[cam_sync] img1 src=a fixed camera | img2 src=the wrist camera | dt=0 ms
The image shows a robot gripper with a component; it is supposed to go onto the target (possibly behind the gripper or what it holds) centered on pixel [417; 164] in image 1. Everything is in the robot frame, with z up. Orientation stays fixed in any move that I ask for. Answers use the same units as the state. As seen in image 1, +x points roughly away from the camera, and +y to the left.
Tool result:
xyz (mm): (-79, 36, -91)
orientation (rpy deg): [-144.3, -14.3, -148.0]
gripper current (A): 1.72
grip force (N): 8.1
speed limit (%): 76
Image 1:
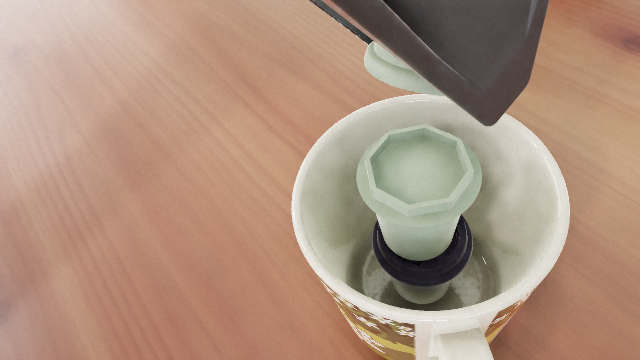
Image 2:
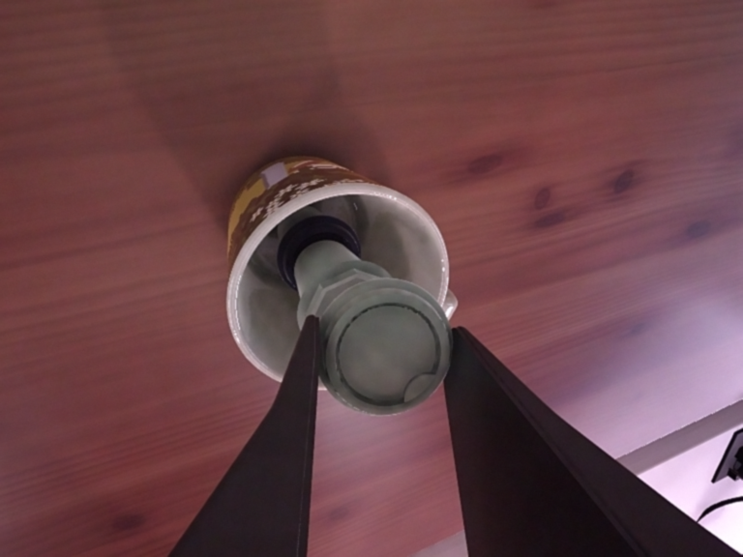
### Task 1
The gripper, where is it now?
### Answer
(-79, 36, -91)
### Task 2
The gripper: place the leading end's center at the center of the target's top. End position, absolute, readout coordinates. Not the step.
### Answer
(-86, 41, -121)
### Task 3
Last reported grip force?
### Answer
8.1 N
